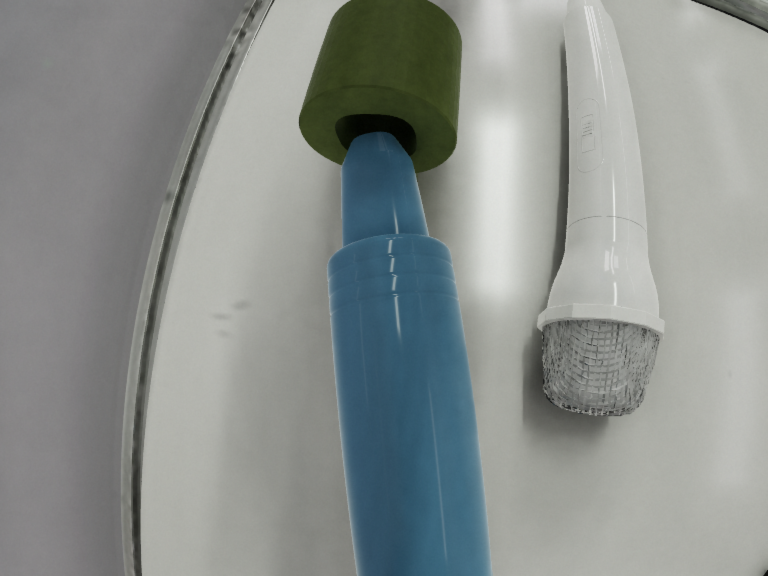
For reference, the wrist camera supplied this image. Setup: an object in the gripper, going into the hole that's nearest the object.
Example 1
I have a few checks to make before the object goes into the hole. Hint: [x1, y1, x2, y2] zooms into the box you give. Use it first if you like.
[130, 120, 550, 540]
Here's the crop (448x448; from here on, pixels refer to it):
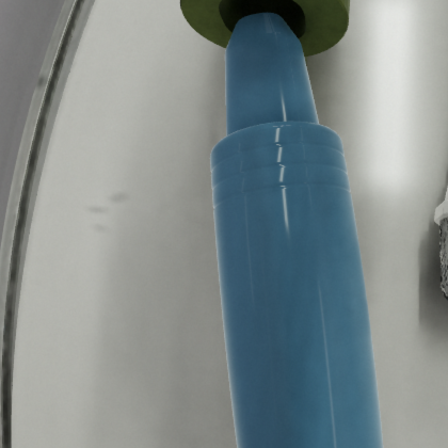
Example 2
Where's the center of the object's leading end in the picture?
[261, 30]
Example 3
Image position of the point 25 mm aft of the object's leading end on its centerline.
[270, 109]
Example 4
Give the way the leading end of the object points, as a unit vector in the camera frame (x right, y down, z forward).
[-0.11, -0.96, 0.28]
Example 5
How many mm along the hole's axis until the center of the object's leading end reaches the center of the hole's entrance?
2.1 mm
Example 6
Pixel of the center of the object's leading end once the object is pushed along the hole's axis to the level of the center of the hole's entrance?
[262, 24]
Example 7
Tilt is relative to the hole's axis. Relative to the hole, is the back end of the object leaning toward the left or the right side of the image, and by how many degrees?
Toward the right side, 13 degrees
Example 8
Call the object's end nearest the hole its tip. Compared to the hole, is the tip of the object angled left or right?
Left.
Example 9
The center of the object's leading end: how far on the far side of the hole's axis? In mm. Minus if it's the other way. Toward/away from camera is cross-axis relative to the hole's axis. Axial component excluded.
2.5
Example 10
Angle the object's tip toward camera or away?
toward
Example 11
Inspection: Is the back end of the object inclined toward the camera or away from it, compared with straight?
The back end is inclined 6° toward the camera.
